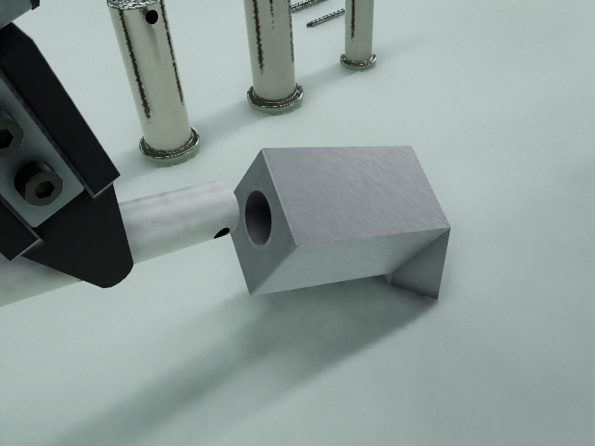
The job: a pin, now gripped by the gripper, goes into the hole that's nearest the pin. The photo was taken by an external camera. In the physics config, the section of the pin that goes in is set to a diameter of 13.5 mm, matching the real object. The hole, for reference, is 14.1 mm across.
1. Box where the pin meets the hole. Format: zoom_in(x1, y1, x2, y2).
zoom_in(60, 110, 320, 370)
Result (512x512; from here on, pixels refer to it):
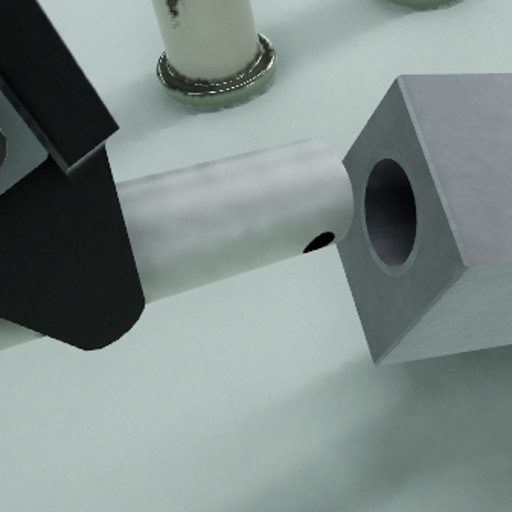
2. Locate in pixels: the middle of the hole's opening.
x=389, y=212
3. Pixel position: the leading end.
x=319, y=191
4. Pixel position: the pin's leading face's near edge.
x=353, y=186
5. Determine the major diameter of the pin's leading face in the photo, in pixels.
109 px
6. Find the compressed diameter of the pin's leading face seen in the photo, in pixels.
65 px
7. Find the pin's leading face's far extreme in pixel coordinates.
x=288, y=196
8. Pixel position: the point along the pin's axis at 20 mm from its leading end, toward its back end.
x=180, y=230
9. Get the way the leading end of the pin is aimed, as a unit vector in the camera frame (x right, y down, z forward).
[0.70, -0.23, 0.68]
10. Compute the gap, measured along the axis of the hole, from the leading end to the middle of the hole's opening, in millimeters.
10 mm
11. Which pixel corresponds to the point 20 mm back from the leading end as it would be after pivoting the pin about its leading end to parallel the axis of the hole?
x=160, y=202
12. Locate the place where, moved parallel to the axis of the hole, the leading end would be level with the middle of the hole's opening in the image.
x=393, y=186
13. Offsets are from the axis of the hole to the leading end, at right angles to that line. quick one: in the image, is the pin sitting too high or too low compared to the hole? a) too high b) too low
a
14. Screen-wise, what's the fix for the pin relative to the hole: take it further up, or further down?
Take it further down on the screen.
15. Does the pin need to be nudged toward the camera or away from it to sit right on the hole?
Away from it
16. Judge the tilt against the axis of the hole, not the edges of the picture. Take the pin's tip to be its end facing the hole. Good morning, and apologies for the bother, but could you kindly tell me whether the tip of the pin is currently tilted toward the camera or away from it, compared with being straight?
Away
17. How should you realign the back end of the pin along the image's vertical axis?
Tilt it up
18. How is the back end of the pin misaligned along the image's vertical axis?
Tilted down
